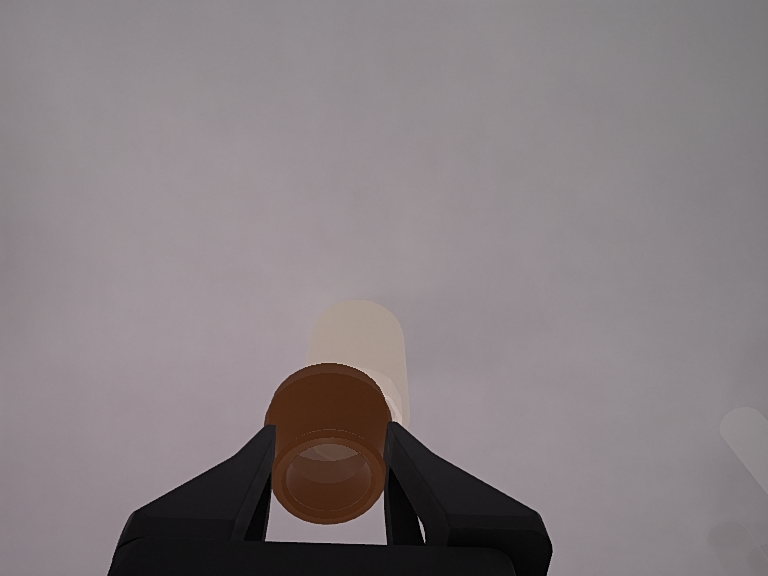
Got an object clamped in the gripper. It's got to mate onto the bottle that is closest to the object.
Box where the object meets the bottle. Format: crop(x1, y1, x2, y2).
crop(170, 290, 450, 570)
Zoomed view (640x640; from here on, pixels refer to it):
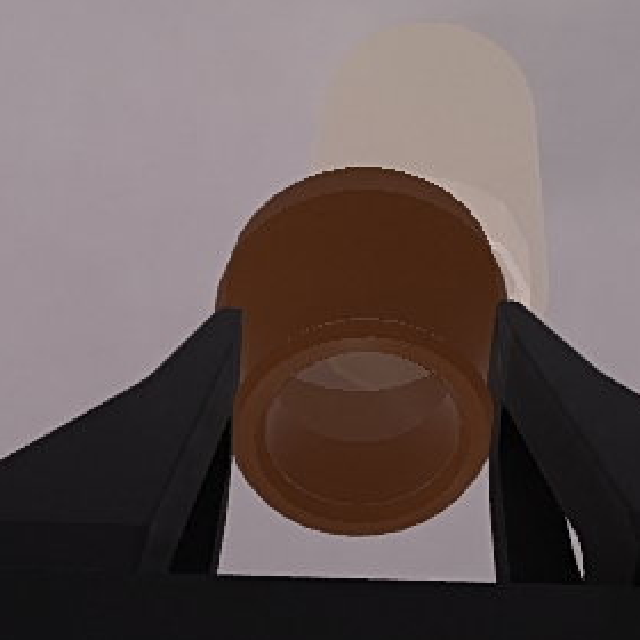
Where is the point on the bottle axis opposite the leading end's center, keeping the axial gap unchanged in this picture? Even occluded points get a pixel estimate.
(415, 352)
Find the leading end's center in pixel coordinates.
(362, 282)
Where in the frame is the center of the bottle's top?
(417, 310)
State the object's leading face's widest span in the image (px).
268 px
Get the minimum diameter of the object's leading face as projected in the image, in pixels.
222 px
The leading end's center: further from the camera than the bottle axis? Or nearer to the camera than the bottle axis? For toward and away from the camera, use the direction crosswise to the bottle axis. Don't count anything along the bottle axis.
nearer
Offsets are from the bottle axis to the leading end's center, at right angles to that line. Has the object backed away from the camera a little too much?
No
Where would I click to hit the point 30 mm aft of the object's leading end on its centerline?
(363, 419)
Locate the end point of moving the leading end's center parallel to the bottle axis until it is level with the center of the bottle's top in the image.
(367, 243)
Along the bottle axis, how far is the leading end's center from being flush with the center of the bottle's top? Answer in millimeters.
10.5 mm
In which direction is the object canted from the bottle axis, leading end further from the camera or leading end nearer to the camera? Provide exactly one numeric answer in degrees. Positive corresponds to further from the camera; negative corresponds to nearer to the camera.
-1
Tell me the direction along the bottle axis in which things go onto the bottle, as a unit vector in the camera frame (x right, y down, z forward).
[-0.01, -0.40, 0.92]
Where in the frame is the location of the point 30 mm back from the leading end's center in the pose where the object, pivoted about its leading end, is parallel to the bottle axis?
(347, 416)
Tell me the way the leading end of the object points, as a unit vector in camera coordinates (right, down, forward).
[-0.08, -0.41, 0.91]
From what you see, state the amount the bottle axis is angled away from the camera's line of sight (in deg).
35°
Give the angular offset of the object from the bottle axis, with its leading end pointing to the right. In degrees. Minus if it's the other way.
-4
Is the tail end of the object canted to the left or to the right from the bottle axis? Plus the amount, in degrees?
right, 4°
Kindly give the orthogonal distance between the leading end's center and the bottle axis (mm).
14.3 mm
